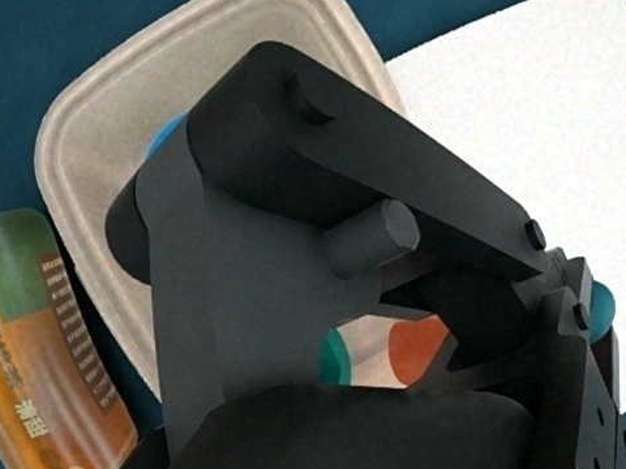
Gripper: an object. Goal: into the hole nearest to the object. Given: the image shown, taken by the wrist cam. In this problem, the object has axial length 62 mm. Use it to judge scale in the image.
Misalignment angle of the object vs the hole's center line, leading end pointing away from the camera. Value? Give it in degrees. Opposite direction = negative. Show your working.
If it were straight, the object would be seen about 61° from end-on
It's seen about 63° from end-on
Its back end leans 63 - 61 = 2° further from the camera, so its leading end points nearer to the camera
So: -2
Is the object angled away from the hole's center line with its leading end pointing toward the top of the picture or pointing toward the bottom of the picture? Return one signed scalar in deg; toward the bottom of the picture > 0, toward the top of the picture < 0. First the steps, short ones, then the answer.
Leading end at (403, 353)
50 mm back along its center line: (574, 323)
If it were straight, that would be at (572, 318)
The difference has a component of 5.5 px toward the bottom of the picture
At about 3.91 px/mm, that's 5.5 / 3.91 = 1.4 mm
Its back end leans asin(1.4 / 50) = 2° that way, so its leading end points toward the top of the picture
So: -2
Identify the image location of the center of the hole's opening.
(320, 364)
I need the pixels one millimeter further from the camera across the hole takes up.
1.9
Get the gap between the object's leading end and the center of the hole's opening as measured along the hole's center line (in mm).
31.0
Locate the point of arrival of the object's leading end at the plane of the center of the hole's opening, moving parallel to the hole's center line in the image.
(321, 369)
